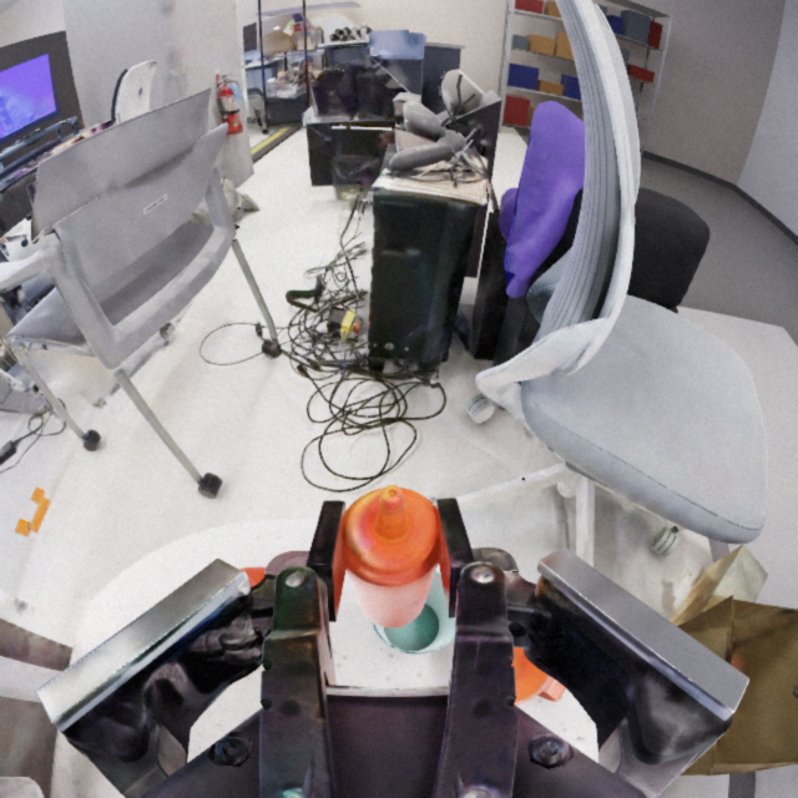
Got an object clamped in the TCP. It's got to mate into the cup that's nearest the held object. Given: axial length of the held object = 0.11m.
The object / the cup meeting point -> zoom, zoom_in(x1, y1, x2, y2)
zoom_in(310, 450, 570, 710)
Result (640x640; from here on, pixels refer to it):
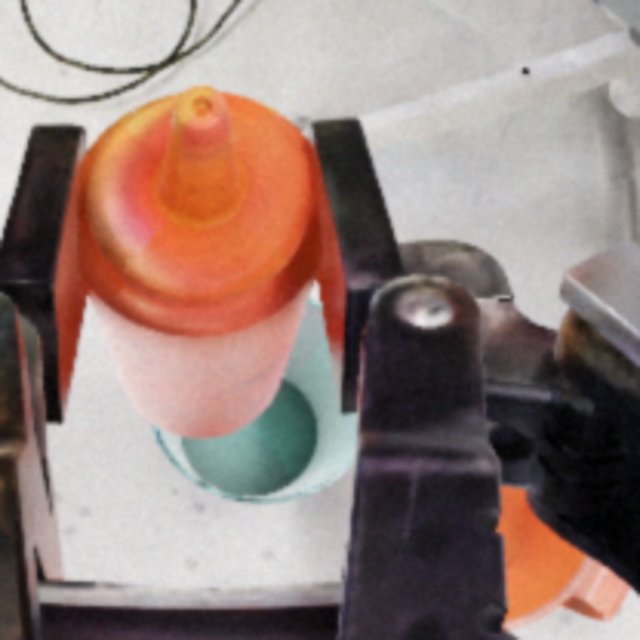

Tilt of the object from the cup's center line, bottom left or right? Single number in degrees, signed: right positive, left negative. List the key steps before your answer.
Bottom at (200, 359)
50 mm back along its center line: (207, 308)
If it were straight, that would be at (201, 293)
The difference has a component of 5.4 px right
At about 6.29 px/mm, that's 5.4 / 6.29 = 0.9 mm
Its upper end leans asin(0.9 / 50) = 1° that way, so its bottom points left
Answer: -1

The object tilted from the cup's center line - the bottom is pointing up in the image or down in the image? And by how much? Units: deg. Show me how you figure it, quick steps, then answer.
Bottom at (200, 359)
50 mm back along its center line: (207, 308)
If it were straight, that would be at (201, 293)
The difference has a component of 15.1 px down in the image
At about 5.87 px/mm, that's 15.1 / 5.87 = 2.6 mm
Its upper end leans asin(2.6 / 50) = 3° that way, so its bottom points up in the image
Answer: Up, 3 degrees

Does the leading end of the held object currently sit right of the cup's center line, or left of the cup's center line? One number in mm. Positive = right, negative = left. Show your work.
Bottom at (200, 359), cup at (264, 394)
Gap along the axis ≈ 4.7 mm
Pushed straight in, it lands at (200, 364)
Its miss has a component of 63.7 px left
Scale that way ≈ 4.81 px/mm
Offset = 63.7 / 4.81 = 13.2 mm
Answer: -13.2

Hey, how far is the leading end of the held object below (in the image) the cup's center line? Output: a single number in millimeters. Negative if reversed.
-6.7

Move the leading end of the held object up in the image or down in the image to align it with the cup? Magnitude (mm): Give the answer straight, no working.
Down, 6.7 mm
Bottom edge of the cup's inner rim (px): (266, 501)
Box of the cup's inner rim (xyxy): [152, 294, 374, 498]
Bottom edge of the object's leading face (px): (200, 439)
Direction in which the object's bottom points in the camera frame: [-0.04, 0.61, 0.79]
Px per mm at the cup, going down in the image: 4.5
